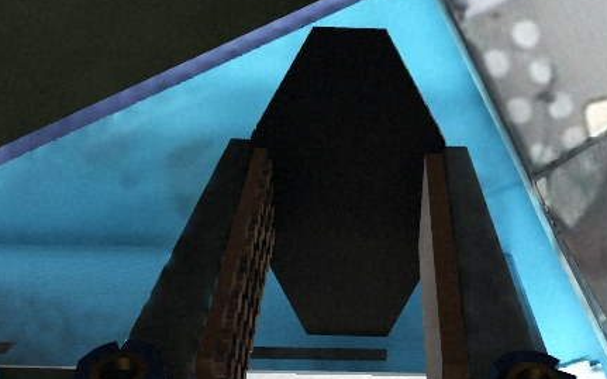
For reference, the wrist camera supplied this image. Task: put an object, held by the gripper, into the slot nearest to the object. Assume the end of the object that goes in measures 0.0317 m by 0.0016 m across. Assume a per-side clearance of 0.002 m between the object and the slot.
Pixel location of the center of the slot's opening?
(298, 353)
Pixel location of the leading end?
(347, 333)
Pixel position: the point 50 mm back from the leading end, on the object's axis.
(348, 106)
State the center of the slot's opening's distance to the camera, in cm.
17.2 cm
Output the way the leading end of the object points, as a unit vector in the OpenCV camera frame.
[-0.04, 0.88, 0.48]
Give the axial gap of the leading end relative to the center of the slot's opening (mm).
4.2 mm
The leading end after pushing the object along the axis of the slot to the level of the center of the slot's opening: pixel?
(347, 352)
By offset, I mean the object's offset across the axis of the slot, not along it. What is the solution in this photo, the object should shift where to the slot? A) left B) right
A
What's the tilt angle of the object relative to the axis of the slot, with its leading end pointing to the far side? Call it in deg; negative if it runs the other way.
16.4
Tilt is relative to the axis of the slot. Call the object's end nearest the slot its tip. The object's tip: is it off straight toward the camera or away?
Away, by 16.4°.
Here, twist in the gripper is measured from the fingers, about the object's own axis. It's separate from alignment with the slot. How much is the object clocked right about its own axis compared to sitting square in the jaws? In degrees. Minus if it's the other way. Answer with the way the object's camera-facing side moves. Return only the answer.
-0.9
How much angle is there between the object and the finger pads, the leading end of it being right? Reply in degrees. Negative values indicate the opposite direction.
0.6
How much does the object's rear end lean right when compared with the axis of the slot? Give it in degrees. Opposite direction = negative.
-0.2
